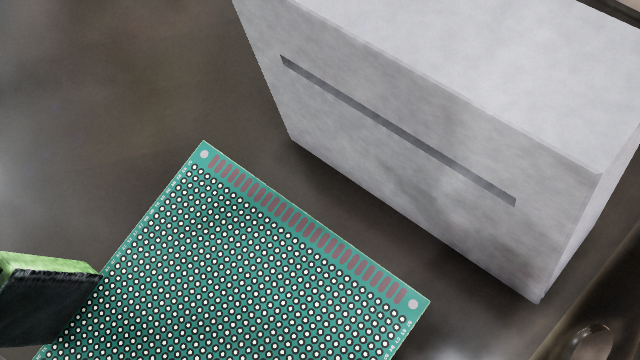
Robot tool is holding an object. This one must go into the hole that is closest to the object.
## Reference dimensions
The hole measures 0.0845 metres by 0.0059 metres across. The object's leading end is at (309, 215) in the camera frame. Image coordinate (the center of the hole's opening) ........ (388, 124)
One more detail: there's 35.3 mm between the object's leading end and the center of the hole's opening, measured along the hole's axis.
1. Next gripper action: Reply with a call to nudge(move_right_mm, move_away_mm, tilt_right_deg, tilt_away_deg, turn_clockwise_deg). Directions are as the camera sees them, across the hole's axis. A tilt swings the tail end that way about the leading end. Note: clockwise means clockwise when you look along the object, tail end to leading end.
nudge(0.3, 0.2, -4, -7, -5)
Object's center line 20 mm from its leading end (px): (266, 274)
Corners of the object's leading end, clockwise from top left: (203, 139), (430, 301), (430, 301), (205, 141)
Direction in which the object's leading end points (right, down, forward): [0.59, -0.80, 0.12]
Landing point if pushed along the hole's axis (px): (387, 124)
